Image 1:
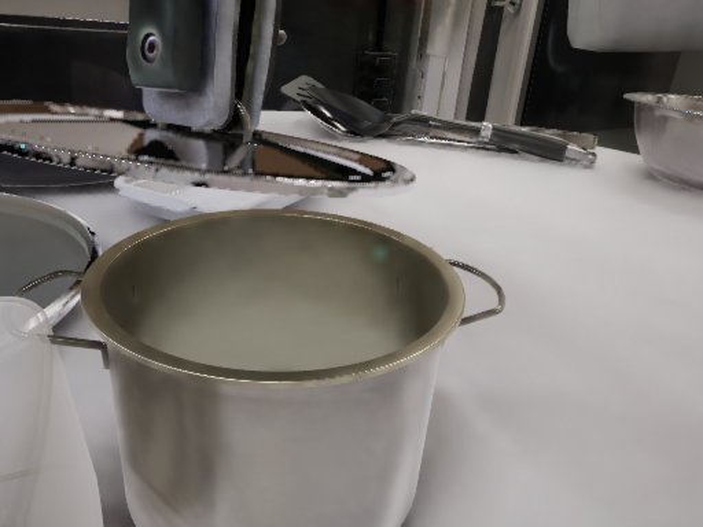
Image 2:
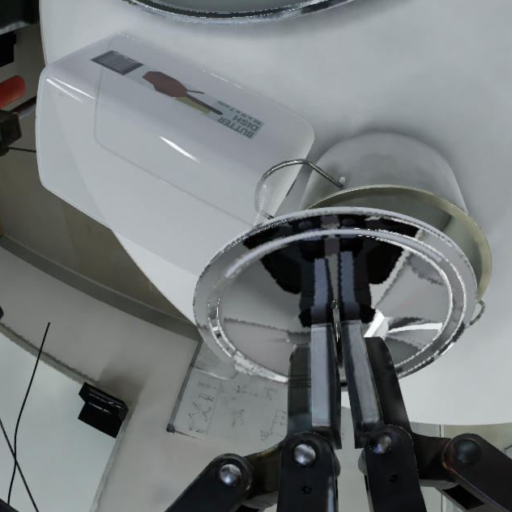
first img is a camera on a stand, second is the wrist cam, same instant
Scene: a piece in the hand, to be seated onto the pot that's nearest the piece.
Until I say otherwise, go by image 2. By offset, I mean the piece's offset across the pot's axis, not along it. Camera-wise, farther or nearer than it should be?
Nearer

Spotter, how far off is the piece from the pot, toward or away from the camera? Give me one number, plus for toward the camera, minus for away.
+11.4 mm

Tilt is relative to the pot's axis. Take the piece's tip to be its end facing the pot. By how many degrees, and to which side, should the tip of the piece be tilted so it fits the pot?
9.6° to the right
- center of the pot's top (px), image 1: [282, 269]
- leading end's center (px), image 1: [200, 149]
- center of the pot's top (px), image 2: [382, 283]
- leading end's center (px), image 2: [337, 324]
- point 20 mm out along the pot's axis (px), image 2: [381, 319]
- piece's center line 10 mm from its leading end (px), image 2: [339, 348]
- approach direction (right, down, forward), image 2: [0.11, -0.59, 0.80]
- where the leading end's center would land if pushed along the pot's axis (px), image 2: [345, 262]
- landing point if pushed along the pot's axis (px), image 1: [205, 275]

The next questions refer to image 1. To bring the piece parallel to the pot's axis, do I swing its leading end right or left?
right

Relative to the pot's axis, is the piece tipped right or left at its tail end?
right
